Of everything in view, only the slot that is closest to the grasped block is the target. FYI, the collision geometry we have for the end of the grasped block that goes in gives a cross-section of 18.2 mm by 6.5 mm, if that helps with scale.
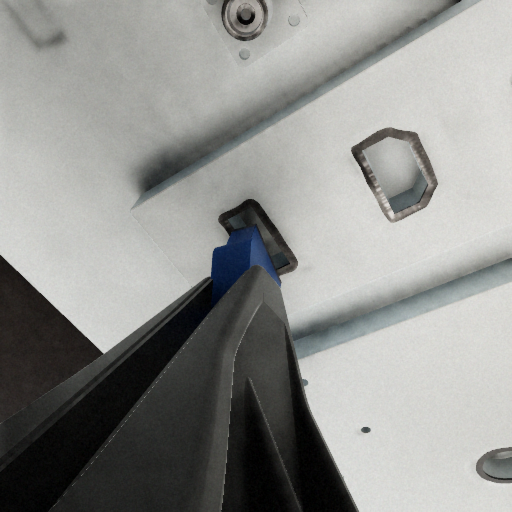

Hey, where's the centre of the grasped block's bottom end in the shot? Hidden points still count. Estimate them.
[257, 256]
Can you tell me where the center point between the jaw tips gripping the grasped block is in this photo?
[240, 281]
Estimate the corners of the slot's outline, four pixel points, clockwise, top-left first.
[226, 219], [251, 206], [290, 263], [266, 274]
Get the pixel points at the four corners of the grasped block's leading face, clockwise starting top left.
[232, 229], [256, 223], [281, 282], [259, 287]
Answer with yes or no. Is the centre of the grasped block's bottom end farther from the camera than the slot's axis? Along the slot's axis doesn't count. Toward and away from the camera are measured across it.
Yes
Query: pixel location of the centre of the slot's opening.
[259, 242]
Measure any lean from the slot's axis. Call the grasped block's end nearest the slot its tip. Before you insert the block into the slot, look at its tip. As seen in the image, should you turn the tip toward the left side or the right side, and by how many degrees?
The left side, 4 degrees
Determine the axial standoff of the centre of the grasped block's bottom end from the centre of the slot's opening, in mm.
3.0
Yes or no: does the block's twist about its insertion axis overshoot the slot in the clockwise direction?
Yes
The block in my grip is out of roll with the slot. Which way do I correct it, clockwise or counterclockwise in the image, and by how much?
Counterclockwise, by 10°.
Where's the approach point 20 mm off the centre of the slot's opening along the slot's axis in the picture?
[251, 289]
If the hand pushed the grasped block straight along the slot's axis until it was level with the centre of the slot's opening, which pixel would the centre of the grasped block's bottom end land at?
[258, 250]
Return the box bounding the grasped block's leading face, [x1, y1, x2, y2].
[232, 223, 281, 287]
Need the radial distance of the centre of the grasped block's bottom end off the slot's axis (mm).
2.6
